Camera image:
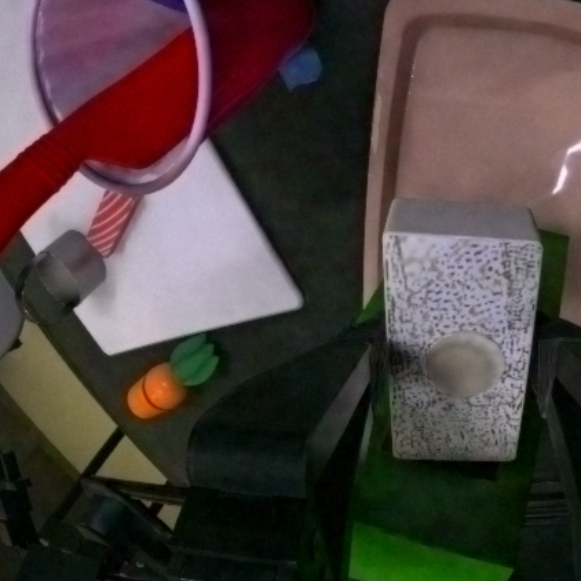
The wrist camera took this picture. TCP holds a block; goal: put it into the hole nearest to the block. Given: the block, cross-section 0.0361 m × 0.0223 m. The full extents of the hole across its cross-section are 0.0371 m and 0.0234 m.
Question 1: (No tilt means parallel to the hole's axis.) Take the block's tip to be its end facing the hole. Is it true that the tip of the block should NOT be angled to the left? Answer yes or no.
no

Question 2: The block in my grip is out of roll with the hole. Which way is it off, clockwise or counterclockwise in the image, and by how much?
Counterclockwise, by 13°.

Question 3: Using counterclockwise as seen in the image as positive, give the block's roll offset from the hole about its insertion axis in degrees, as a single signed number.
13

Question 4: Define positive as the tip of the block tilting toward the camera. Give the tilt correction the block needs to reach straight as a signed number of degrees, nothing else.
-7

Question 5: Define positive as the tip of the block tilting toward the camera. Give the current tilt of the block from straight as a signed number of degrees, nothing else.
7

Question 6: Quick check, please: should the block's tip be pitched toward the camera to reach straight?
No

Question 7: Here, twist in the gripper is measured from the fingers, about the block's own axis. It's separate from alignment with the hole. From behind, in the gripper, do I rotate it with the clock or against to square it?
against

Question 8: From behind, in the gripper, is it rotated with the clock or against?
with

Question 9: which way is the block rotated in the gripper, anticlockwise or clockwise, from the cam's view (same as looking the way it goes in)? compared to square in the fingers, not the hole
clockwise

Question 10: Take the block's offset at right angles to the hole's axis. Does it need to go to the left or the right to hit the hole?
left
